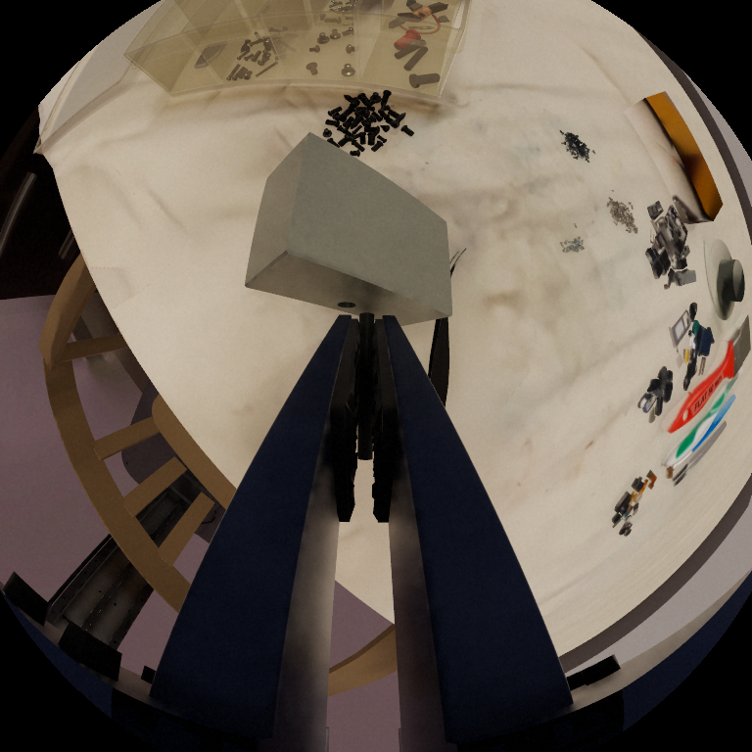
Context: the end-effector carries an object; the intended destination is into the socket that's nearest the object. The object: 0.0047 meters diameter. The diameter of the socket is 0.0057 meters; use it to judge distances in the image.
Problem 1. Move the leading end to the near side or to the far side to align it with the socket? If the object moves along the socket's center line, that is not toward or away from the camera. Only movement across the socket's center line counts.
near side
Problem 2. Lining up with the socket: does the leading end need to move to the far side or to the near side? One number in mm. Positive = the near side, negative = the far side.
4
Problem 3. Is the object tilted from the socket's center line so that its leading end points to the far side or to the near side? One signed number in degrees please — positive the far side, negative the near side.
-1
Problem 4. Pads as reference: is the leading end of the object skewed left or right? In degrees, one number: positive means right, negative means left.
0
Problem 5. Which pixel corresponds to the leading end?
(366, 314)
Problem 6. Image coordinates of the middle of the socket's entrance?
(346, 305)
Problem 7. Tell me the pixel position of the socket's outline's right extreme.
(356, 305)
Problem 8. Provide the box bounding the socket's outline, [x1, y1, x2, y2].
[337, 302, 355, 307]
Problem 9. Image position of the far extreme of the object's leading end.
(366, 316)
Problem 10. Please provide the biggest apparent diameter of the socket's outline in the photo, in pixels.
19
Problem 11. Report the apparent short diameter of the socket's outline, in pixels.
6
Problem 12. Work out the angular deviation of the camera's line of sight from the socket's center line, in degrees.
72
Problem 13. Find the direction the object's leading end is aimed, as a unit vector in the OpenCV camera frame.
[0.01, -1.00, 0.08]
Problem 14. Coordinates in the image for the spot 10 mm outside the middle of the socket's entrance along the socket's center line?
(345, 336)
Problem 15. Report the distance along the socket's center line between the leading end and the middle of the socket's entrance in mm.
2 mm
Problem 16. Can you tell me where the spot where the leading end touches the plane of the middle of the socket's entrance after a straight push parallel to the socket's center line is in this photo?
(367, 309)
